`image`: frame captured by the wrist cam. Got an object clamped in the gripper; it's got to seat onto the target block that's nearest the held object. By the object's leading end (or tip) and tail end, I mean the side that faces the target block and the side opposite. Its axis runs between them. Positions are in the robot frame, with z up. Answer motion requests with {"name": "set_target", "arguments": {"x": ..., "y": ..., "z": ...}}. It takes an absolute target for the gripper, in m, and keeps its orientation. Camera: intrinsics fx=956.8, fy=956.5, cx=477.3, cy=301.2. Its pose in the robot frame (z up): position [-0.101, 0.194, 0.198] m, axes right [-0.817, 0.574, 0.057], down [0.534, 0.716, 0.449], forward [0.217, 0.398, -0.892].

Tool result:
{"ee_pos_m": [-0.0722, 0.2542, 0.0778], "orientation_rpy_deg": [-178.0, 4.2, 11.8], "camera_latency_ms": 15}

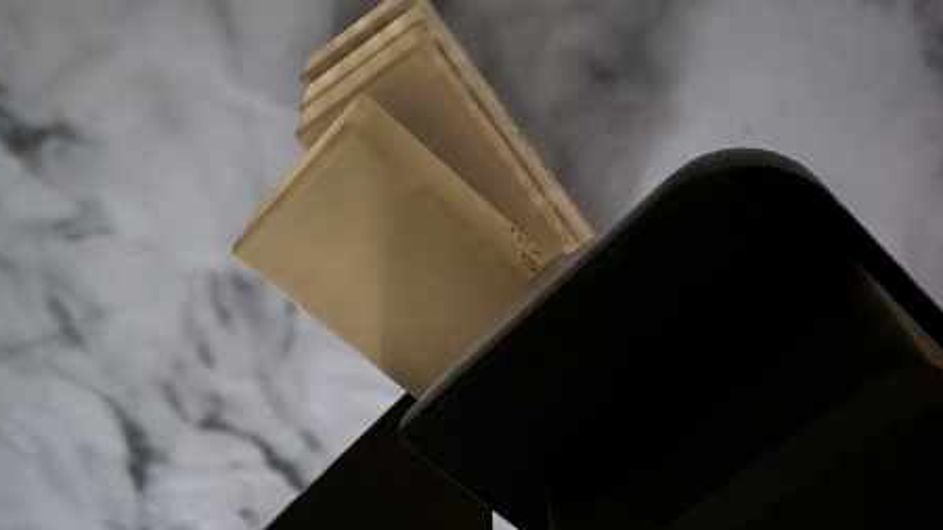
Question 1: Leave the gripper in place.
{"name": "set_target", "arguments": {"x": -0.0722, "y": 0.2542, "z": 0.0778}}
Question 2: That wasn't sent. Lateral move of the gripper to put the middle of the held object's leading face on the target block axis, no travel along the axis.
{"name": "set_target", "arguments": {"x": -0.0730, "y": 0.2527, "z": 0.0778}}
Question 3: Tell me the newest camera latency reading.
15 ms
